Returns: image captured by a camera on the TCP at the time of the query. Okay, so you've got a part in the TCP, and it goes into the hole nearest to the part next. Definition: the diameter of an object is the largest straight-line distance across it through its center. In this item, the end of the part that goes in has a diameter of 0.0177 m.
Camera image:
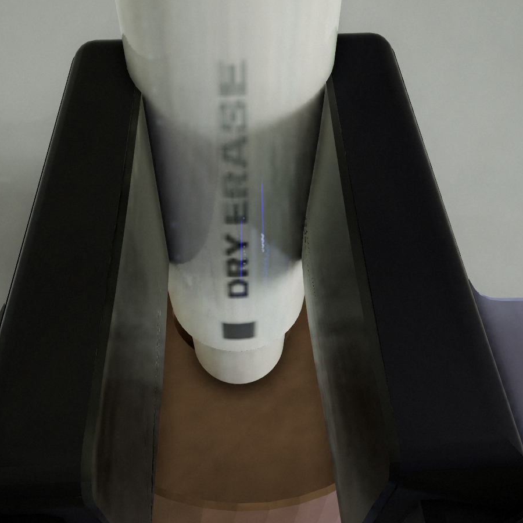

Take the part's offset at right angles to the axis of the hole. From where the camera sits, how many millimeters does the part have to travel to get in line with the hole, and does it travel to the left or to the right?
1.9 mm, to the left
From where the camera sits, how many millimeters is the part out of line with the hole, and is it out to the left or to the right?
1.9 mm, to the right
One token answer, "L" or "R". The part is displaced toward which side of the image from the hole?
R
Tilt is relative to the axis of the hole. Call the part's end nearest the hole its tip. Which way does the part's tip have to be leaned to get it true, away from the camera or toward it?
Toward
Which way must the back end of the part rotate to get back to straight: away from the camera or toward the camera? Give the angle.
Away from the camera, 13°
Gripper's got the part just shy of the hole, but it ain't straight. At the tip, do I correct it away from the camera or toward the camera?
Toward
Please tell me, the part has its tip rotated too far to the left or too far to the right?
Too far to the right.
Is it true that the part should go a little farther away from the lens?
Yes
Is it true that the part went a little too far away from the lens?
No
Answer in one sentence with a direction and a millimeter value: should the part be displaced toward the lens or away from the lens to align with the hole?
It should be displaced 9.7 mm away from the lens.
